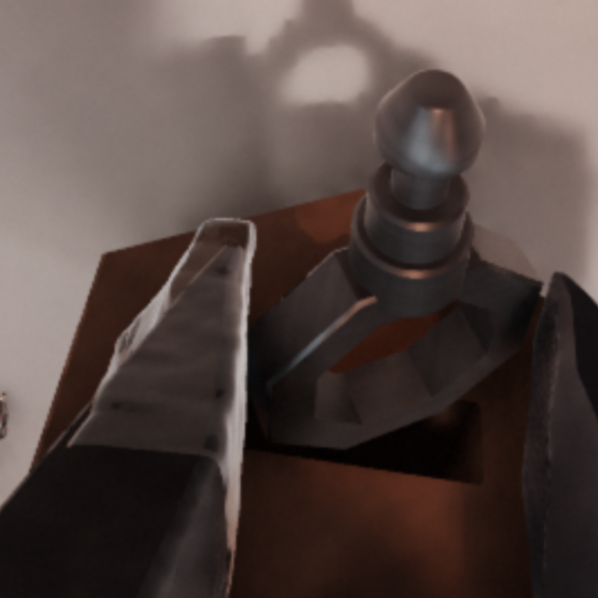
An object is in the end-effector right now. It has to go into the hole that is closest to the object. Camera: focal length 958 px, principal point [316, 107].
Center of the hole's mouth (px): [345, 421]
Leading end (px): [381, 406]
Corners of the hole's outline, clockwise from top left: [215, 361], [480, 403], [484, 485], [199, 441]
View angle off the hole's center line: 32 deg
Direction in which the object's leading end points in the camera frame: [-0.03, 0.69, 0.72]
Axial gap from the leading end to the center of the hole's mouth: 8 mm
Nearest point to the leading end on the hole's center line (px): [359, 373]
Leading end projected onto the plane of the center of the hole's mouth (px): [366, 454]

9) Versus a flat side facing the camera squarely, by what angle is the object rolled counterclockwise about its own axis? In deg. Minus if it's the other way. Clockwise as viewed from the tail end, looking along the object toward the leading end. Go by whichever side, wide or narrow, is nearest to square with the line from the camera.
34

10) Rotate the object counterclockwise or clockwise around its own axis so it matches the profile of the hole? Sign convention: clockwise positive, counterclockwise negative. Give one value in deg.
28

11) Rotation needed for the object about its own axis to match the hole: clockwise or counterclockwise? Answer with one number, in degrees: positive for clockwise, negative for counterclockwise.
28

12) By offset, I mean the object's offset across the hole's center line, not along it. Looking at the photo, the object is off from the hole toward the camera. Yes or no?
Yes

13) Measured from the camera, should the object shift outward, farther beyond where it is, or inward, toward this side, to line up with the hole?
Outward

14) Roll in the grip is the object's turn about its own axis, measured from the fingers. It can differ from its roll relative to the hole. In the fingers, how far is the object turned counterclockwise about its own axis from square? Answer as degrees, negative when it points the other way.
26

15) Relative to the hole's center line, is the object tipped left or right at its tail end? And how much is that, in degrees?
Left, 4 deg

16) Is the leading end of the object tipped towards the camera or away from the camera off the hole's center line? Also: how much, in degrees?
Away, 7 deg
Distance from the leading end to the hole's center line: 3 mm
